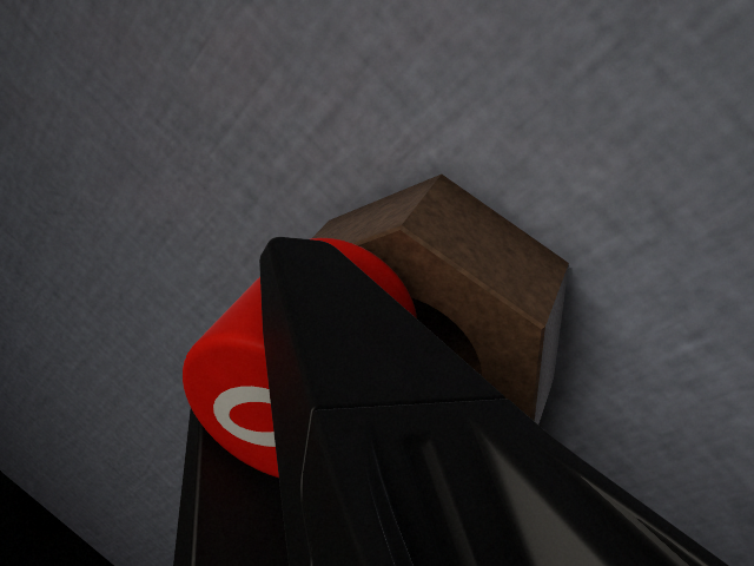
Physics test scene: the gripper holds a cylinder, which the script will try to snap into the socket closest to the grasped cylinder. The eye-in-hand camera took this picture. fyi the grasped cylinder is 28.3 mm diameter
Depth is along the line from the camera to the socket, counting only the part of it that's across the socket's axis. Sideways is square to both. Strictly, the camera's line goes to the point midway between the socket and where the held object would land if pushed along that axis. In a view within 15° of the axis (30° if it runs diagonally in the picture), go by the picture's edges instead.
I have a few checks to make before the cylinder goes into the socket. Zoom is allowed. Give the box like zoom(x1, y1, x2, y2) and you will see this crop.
zoom(190, 80, 590, 480)
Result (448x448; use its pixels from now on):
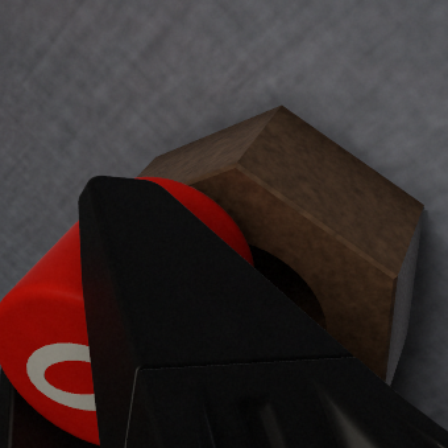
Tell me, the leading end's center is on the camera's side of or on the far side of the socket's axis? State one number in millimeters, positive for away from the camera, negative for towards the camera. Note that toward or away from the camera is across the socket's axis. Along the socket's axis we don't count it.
-6
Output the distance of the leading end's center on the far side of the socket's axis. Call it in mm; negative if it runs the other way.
-6
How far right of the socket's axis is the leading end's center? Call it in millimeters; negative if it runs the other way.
-15
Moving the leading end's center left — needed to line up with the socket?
no
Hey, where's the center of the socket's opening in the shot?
(240, 314)
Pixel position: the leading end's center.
(173, 251)
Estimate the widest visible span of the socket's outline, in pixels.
180
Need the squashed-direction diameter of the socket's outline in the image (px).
125
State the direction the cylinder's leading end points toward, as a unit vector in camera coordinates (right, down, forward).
[0.39, -0.54, 0.75]
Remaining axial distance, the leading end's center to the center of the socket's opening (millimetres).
2 mm
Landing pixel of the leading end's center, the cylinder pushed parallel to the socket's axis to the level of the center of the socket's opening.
(180, 242)
